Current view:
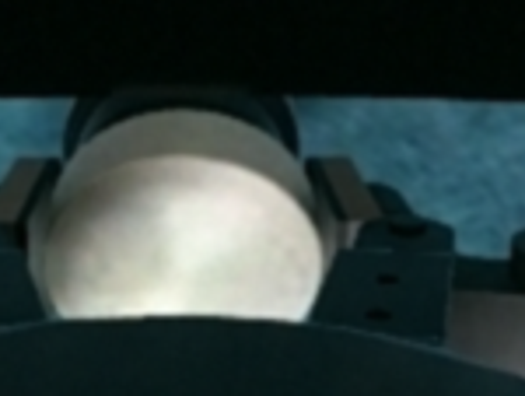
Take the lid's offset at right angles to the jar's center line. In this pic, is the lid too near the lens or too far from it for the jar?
Too near

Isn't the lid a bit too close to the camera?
Yes
